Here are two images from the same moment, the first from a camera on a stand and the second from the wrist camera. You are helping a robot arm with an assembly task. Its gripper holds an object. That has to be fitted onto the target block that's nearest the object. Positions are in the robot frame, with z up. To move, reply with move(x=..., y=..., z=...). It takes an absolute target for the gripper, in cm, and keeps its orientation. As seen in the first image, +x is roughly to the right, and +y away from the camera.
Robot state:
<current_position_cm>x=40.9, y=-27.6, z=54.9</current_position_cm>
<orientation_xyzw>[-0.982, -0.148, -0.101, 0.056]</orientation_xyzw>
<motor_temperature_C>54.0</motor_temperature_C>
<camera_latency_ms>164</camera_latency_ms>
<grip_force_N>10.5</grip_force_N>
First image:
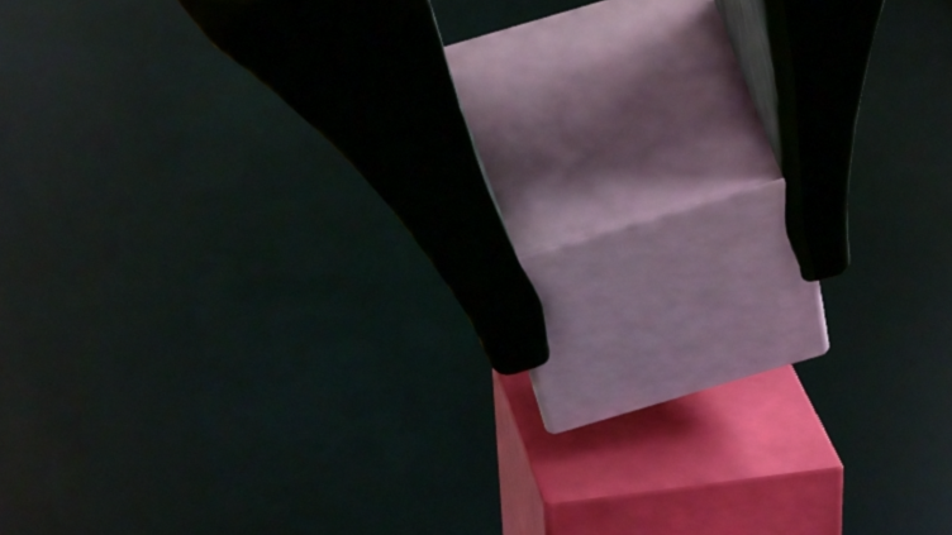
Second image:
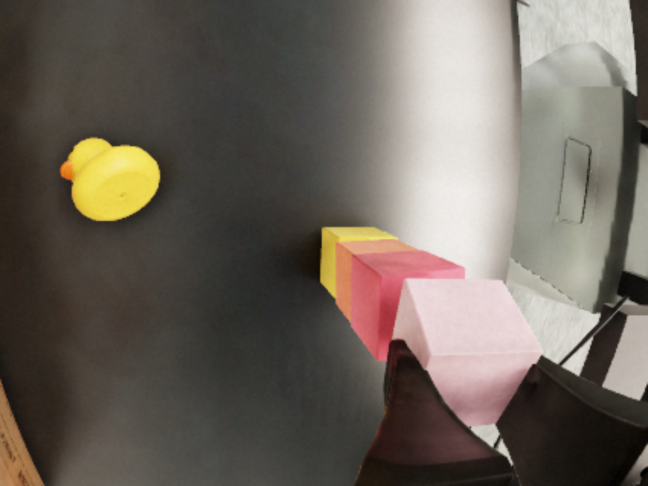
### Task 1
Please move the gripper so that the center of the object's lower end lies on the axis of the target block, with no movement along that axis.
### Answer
move(x=41.0, y=-28.0, z=54.9)
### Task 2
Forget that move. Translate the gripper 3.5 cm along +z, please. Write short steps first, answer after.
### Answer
Now at x=40.9, y=-27.6, z=54.9
Move by x=0.0, y=0.0, z=3.5
x: 40.9 + 0.0 = 40.9
y: -27.6 + 0.0 = -27.6
z: 54.9 + 3.5 = 58.4
Answer: move(x=40.9, y=-27.6, z=58.4)
